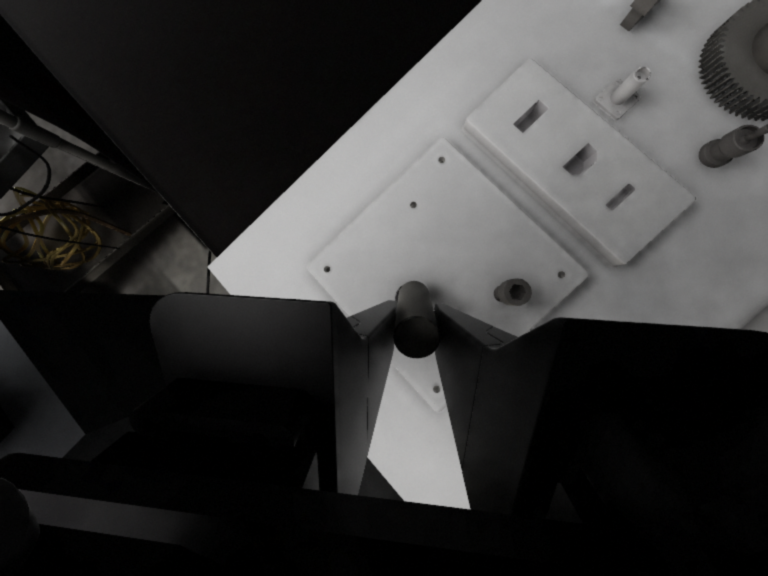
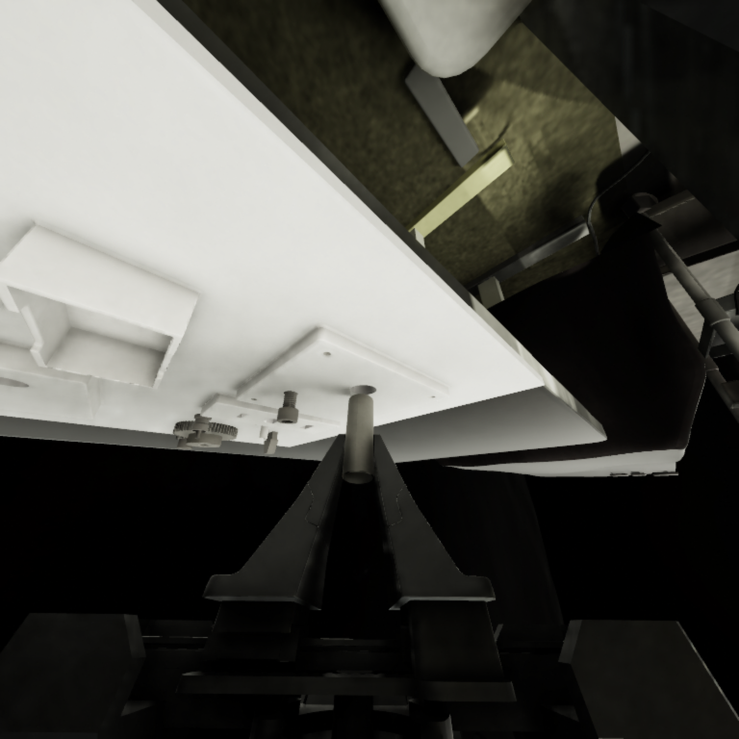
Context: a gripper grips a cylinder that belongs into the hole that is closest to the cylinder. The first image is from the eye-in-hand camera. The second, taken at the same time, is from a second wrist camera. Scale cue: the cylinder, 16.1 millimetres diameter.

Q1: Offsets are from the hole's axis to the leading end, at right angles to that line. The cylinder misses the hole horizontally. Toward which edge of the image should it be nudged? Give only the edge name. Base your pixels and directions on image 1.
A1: left
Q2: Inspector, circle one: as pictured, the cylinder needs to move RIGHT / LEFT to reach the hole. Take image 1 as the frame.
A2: Left
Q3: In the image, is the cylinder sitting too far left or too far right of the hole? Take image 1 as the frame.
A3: Right
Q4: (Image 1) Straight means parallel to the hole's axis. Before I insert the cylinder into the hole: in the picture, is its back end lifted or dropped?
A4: Dropped
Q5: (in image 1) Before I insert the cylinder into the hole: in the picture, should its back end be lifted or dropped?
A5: Lifted
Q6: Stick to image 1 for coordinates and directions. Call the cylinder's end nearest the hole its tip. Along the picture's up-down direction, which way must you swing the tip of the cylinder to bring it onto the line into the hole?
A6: Downward
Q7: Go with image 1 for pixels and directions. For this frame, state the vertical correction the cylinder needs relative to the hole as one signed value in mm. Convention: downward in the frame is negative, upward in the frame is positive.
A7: -1.5 mm
